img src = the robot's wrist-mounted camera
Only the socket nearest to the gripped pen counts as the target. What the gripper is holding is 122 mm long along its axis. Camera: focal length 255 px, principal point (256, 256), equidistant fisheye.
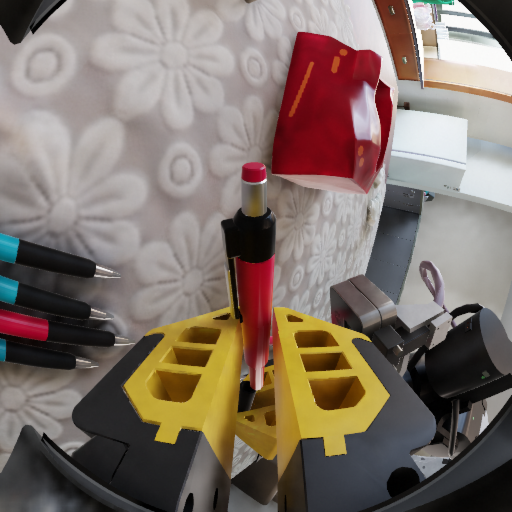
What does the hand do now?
Tilt the gripped pen's back end 6° right and 21° away from the camera, pivoting on its leading end. Shift the gripped pen 0.004 m left and 0.002 m away from the camera. Then guide it straight in.

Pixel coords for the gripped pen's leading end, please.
(256, 384)

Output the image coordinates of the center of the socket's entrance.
(248, 386)

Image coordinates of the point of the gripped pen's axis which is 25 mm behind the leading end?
(256, 366)

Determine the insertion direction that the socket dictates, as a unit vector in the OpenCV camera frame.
[-0.18, 0.91, 0.37]

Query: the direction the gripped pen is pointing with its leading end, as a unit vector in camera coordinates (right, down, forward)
[0.01, 0.75, 0.66]

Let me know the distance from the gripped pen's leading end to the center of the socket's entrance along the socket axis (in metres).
0.007

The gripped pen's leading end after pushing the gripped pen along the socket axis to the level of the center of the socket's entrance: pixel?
(254, 390)

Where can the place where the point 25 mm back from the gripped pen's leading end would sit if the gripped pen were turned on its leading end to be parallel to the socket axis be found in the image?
(265, 354)
